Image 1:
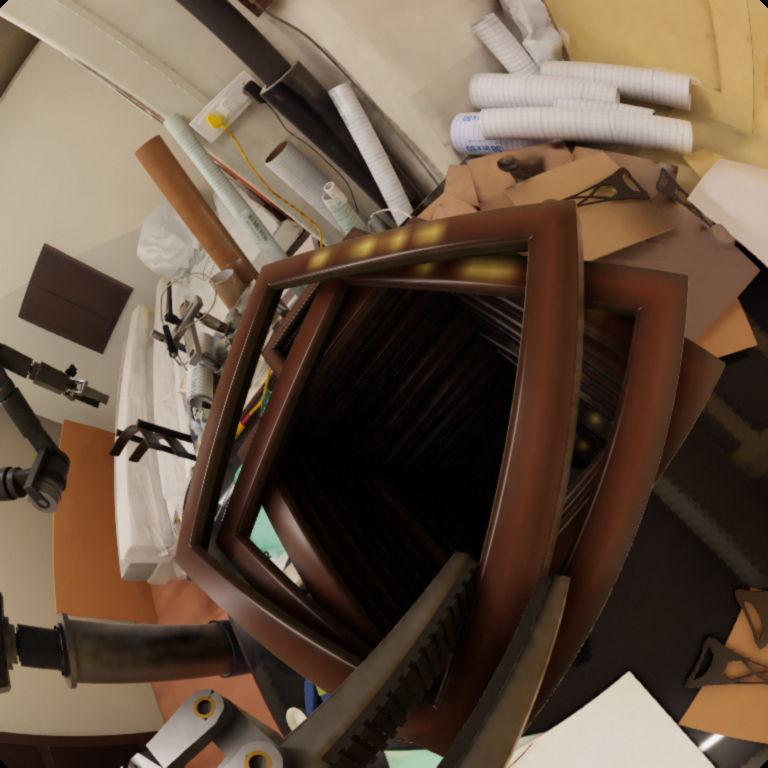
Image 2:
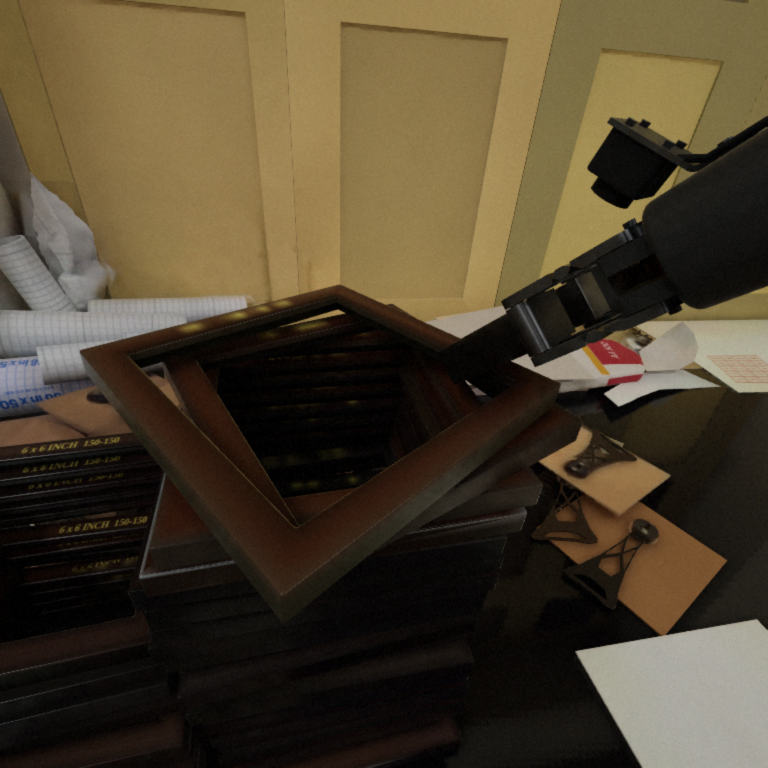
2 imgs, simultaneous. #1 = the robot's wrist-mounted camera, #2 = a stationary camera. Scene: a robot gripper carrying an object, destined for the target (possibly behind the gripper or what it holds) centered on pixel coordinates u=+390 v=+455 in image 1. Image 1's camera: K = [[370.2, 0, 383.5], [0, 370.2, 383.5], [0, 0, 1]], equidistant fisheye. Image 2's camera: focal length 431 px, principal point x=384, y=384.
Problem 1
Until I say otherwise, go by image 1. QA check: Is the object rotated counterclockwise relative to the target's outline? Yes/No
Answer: Yes

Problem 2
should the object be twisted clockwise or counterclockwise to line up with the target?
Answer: clockwise

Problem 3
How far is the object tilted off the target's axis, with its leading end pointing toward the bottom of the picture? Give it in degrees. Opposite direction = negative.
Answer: 0

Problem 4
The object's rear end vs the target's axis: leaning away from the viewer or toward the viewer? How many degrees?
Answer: 1° toward

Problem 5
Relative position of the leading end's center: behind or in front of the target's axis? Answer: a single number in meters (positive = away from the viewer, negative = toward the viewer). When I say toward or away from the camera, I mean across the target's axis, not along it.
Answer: 0.0228

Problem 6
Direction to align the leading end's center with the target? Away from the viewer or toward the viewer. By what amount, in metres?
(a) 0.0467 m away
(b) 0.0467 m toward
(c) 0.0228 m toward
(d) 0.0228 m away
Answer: c
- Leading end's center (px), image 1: x=340, y=439
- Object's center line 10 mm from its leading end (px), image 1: x=323, y=433
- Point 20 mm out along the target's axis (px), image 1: x=356, y=444
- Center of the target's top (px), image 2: x=357, y=383
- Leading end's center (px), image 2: x=324, y=390
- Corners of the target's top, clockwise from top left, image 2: x=158, y=352, x=392, y=302, x=585, y=419, x=273, y=584
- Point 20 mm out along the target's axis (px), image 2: x=358, y=353
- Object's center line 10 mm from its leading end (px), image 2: x=324, y=374
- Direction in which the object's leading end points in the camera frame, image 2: [-0.07, 0.84, 0.54]
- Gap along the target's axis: 0.0043 m
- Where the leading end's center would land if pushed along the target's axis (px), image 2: x=324, y=396
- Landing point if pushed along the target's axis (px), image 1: x=347, y=441
